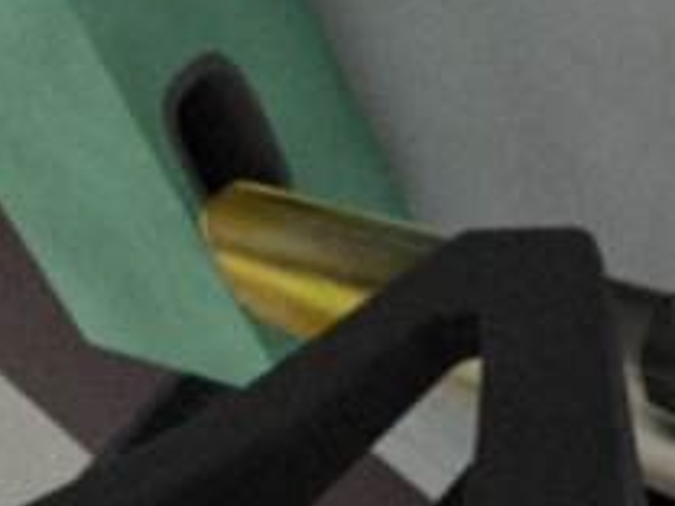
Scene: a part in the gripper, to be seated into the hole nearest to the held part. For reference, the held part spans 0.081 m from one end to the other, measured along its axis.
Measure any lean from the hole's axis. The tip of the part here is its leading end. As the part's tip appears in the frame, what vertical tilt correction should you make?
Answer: Tip tilted down
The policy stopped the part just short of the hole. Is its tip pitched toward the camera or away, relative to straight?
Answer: Its tip is pitched away from the camera.
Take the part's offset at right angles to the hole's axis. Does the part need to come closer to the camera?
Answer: No.
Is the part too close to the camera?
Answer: Yes.
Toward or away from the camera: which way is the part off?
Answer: Toward the camera
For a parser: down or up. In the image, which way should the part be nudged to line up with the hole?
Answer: up
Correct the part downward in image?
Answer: No
